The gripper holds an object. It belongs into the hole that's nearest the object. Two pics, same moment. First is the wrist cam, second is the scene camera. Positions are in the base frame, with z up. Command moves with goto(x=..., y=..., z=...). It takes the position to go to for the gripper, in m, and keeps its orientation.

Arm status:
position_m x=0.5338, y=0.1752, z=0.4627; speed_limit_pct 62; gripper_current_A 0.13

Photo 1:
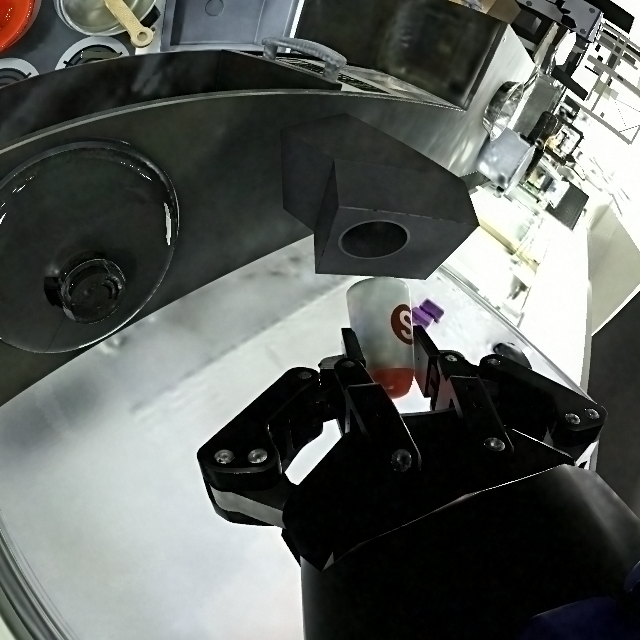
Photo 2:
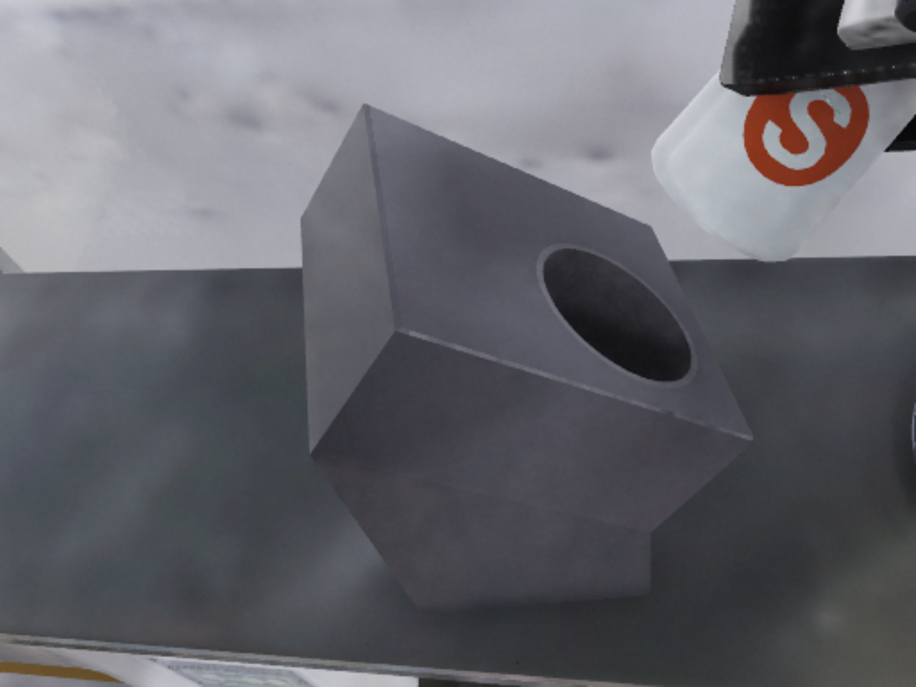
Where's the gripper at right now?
x=0.5338, y=0.1752, z=0.4627
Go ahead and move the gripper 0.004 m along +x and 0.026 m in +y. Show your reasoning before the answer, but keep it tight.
Now at x=0.5338, y=0.1752, z=0.4627
Move by x=0.0040, y=0.0260, z=0.0000
x: 0.5338 + 0.0040 = 0.5378
y: 0.1752 + 0.0260 = 0.2012
z: 0.4627 + 0.0000 = 0.4627
Answer: goto(x=0.5378, y=0.2012, z=0.4627)
